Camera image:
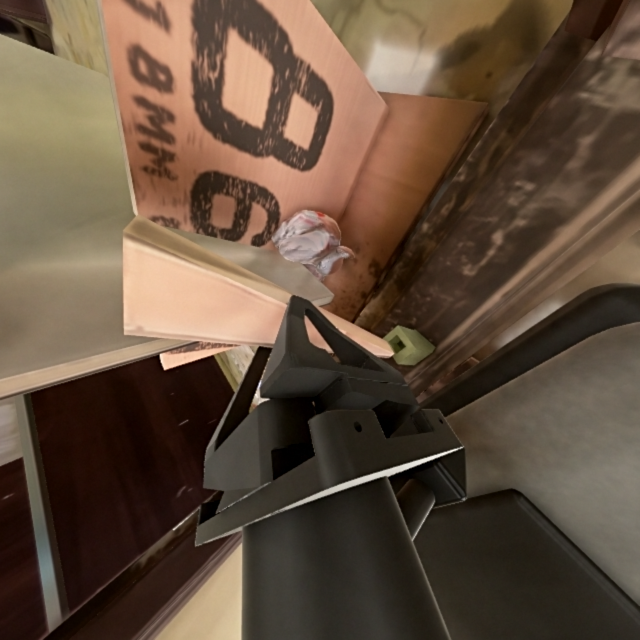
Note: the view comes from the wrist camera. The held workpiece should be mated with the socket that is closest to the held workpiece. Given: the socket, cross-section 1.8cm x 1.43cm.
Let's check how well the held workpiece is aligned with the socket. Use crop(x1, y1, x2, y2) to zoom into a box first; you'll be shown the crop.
crop(320, 290, 420, 390)
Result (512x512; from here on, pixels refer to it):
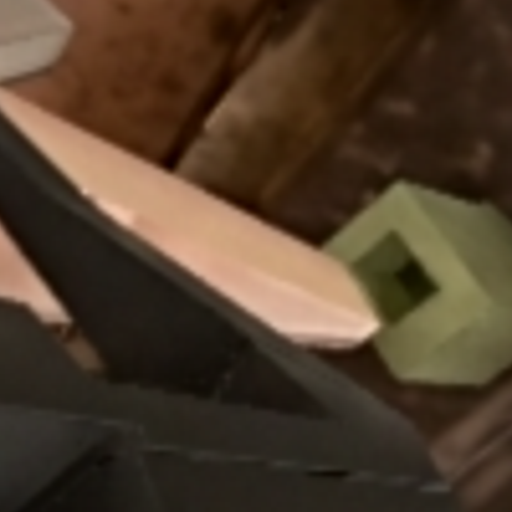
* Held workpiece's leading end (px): (346, 304)
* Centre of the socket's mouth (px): (393, 277)
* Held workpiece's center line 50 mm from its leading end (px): (195, 265)
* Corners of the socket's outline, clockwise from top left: (349, 265), (394, 227), (440, 289), (392, 327)
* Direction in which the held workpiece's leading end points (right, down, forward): [0.78, 0.24, 0.58]
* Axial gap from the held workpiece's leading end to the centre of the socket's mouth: 17 mm
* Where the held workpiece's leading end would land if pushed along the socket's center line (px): (386, 310)
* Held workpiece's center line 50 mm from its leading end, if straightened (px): (203, 283)
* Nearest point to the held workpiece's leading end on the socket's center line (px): (353, 269)

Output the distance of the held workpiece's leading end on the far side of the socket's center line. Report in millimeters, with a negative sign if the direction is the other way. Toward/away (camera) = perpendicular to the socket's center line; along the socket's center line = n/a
0

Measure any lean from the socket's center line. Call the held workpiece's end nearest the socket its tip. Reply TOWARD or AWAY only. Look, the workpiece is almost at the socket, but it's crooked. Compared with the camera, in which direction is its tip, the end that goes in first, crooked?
TOWARD

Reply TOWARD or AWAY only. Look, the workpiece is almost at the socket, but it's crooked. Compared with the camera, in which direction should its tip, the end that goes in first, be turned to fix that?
AWAY

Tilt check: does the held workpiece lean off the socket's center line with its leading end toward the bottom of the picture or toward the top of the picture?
Down

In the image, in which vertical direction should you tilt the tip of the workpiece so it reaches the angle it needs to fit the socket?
Up

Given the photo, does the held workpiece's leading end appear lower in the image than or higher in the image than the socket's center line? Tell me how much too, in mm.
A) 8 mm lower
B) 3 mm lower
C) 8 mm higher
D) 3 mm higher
A

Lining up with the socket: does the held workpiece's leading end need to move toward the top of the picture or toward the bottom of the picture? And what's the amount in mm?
Up, 8 mm
